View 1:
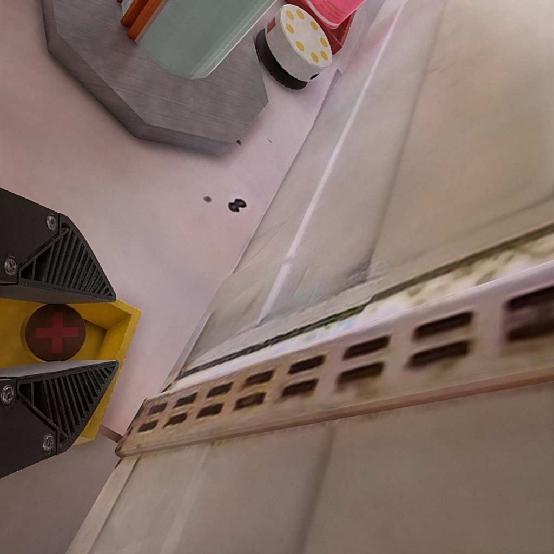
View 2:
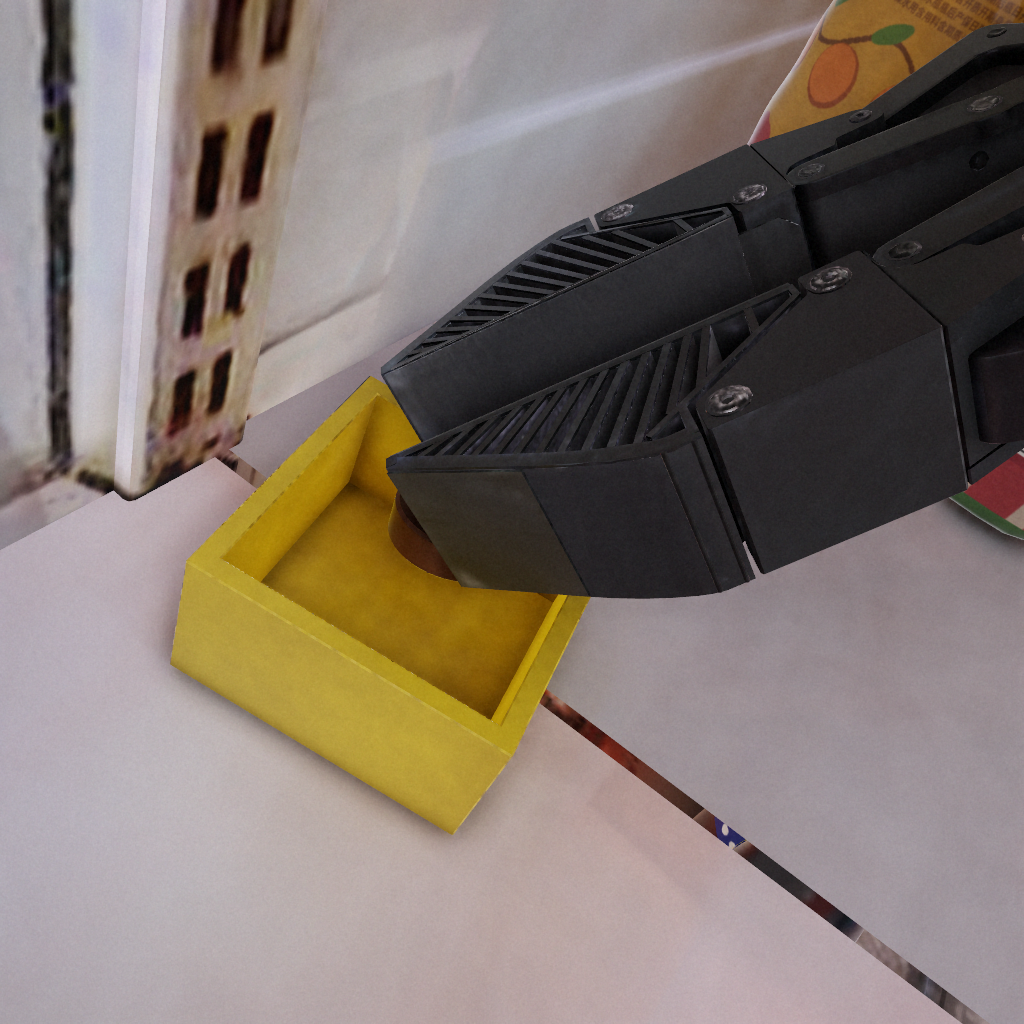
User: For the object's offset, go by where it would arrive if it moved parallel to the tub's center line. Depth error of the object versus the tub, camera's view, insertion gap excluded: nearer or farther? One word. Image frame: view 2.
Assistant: nearer
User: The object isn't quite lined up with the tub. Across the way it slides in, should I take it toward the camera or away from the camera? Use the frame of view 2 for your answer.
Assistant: away
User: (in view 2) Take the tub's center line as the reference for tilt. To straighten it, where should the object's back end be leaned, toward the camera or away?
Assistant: It should be leaned toward the camera.
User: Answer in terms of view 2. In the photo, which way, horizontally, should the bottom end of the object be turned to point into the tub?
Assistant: Left
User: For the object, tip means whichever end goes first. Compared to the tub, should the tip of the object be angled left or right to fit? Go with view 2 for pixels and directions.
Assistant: Left.
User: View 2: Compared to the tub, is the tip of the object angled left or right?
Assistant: Right.
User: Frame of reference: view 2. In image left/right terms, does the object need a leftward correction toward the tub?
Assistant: Yes
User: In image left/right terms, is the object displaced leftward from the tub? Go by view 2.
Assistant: No
